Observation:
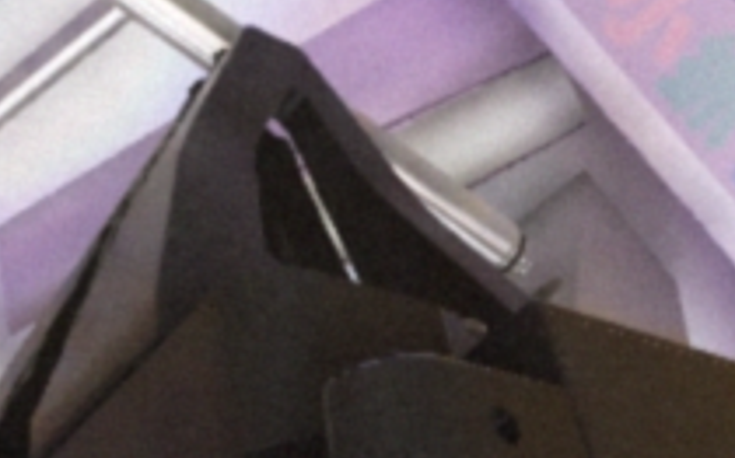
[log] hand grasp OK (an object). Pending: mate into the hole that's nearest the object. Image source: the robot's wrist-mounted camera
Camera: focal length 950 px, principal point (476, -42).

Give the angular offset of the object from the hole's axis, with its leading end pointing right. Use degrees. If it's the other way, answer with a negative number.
15
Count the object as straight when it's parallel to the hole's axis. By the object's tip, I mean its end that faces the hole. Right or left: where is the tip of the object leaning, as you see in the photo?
right
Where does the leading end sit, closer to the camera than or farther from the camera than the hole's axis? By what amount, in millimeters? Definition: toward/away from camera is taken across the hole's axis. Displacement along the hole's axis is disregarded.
Can't tell exactly from this view: somewhere between 5 mm closer and 6 mm farther. A closer look or another angle would help.
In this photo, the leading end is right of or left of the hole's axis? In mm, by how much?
2 mm right
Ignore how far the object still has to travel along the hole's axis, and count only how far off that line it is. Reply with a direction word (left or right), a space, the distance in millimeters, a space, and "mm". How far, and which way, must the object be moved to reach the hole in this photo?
left 2 mm
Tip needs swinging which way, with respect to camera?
Toward the camera.
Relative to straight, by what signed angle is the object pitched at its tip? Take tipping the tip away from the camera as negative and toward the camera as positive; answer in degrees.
-15°
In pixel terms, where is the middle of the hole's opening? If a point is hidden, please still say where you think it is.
(539, 297)
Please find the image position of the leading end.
(529, 266)
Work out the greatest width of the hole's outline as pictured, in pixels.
60
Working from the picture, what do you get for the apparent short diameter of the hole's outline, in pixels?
15
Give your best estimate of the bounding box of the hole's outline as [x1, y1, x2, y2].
[516, 276, 562, 319]
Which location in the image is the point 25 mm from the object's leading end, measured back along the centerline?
(424, 192)
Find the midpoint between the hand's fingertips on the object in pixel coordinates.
(245, 78)
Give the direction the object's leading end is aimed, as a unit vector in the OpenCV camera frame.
[0.76, 0.60, 0.23]
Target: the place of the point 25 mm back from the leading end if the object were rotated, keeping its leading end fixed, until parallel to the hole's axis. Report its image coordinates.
(444, 160)
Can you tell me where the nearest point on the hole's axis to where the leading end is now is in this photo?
(521, 274)
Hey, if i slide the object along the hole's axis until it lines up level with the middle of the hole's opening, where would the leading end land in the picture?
(547, 289)
